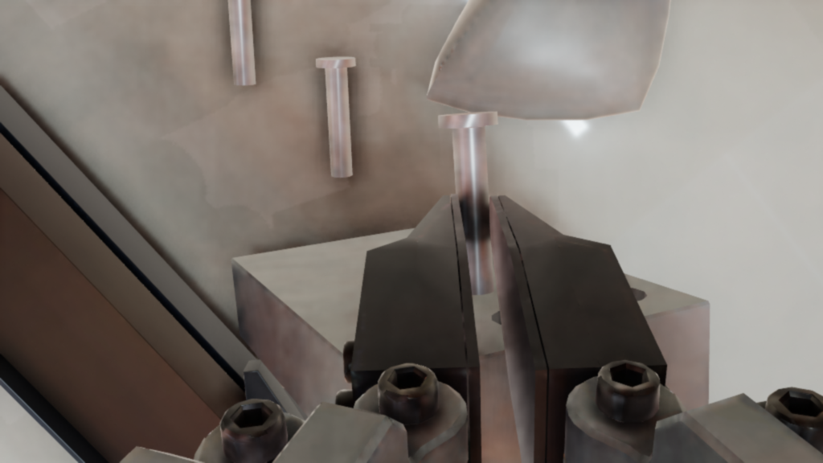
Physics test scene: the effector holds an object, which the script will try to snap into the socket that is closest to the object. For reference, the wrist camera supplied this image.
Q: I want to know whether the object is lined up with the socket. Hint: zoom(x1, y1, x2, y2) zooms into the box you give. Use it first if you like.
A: zoom(360, 130, 620, 390)
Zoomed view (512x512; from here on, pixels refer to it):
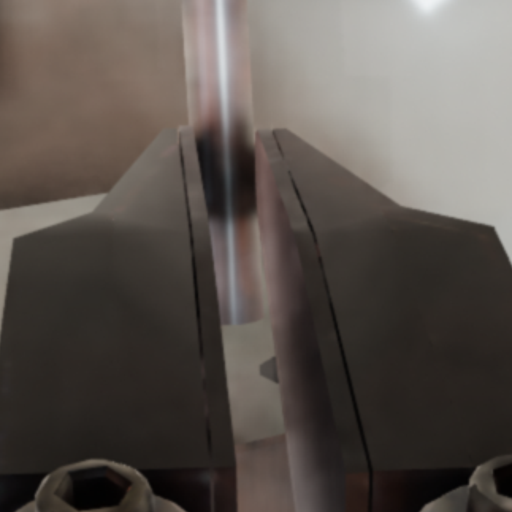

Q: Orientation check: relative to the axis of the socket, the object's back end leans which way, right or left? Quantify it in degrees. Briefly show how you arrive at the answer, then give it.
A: Leading end at [232, 317]
20 mm back along its center line: [219, 86]
If it were straight, that would be at [220, 88]
The difference has a component of 2.0 px left
At about 11.94 px/mm, that's 2.0 / 11.94 = 0.2 mm
Its back end leans asin(0.2 / 20) = 1° that way, so its leading end points right
Answer: left, 1°

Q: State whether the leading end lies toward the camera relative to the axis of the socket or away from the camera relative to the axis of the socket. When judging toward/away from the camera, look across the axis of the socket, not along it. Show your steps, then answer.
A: Leading end at [232, 317], socket at [316, 367]
Gap along the axis ≈ 4.2 mm
Pushed straight in, it lands at [234, 363]
Its miss has a component of 6.8 px away from the camera
Scale that way ≈ 3.72 px/mm
Offset = 6.8 / 3.72 = 1.8 mm
Answer: away

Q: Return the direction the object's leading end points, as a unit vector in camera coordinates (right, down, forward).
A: [0.07, 0.98, 0.17]

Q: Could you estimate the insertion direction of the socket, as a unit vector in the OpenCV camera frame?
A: [0.07, 0.97, 0.21]
